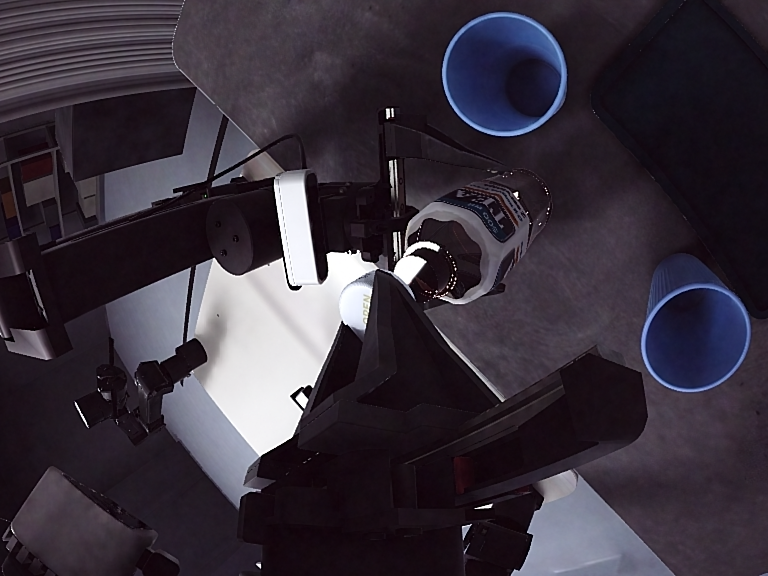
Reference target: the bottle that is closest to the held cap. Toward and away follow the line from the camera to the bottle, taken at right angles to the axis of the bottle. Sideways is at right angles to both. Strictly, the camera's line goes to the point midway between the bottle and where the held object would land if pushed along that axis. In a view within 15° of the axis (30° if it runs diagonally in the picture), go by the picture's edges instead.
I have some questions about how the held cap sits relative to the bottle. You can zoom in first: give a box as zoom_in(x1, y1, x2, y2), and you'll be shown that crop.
zoom_in(360, 230, 480, 350)
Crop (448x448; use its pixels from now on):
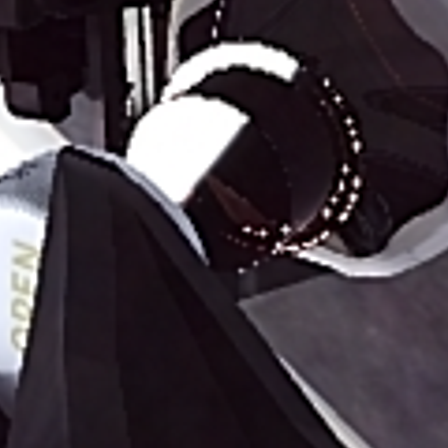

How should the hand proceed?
It's lined up and straight, so push it straight on.
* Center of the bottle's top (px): (205, 186)
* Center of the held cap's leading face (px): (100, 268)
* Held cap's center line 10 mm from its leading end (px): (50, 304)
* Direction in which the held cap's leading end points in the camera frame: [0.55, -0.37, 0.74]
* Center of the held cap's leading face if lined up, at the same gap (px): (98, 265)
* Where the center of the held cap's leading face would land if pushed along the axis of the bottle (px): (207, 188)
